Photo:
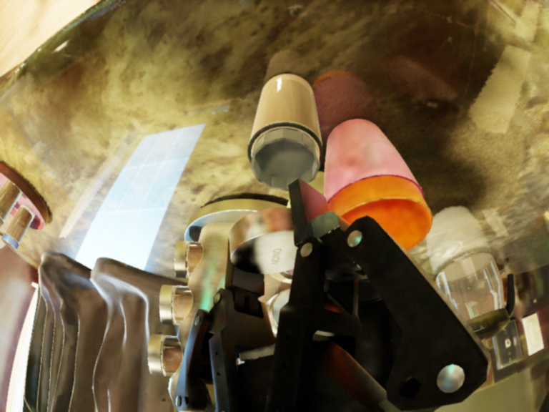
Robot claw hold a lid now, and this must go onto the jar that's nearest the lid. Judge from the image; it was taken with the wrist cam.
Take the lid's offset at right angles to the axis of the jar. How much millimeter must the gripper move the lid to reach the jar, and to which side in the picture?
4.6 mm to the right

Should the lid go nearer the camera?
Yes

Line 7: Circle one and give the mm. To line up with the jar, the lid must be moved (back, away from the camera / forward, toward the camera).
Forward, toward the camera, 17.4 mm

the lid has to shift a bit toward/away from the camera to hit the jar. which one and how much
toward, 17.4 mm

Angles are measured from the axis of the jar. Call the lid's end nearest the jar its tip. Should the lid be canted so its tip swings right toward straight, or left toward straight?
Right

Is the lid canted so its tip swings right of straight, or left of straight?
Left

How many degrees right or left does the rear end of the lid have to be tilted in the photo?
12° left.
